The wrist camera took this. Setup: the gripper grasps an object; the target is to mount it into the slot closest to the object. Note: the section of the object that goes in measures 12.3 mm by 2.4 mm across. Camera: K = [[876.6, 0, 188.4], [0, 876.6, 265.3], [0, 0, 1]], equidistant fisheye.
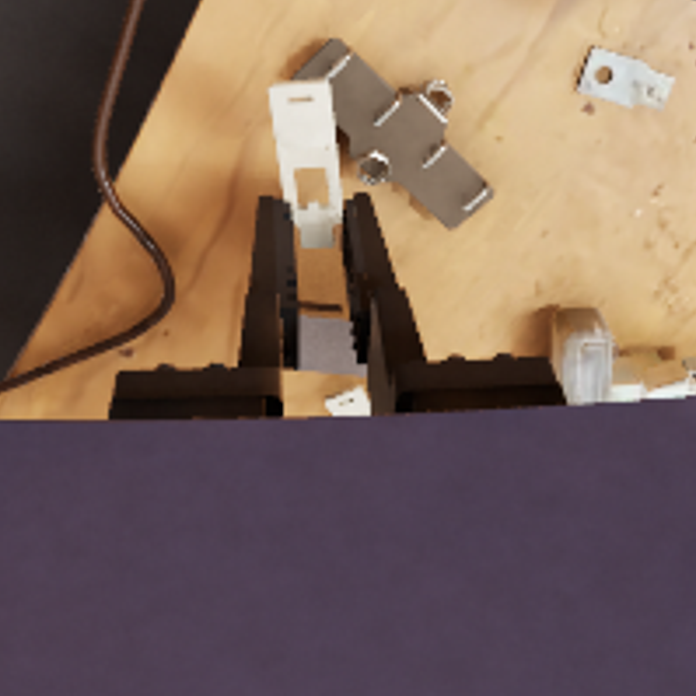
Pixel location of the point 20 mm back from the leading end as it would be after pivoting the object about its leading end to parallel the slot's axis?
[331, 165]
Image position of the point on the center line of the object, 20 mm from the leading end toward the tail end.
[308, 166]
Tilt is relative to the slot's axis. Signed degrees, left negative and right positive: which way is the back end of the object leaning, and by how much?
-13°
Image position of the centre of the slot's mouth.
[313, 306]
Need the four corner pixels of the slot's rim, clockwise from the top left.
[285, 299], [341, 304], [342, 313], [285, 307]
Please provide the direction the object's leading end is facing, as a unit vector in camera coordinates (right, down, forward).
[0.18, 0.82, 0.54]
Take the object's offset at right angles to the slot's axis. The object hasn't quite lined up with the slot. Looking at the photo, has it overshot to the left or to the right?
It has overshot to the left.
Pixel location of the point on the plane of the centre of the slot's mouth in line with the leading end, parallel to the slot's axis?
[310, 292]
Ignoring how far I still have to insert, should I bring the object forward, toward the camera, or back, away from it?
I should bring it forward.
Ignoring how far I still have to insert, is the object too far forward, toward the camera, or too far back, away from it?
It's too far back.
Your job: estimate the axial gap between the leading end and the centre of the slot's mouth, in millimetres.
13
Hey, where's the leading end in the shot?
[318, 245]
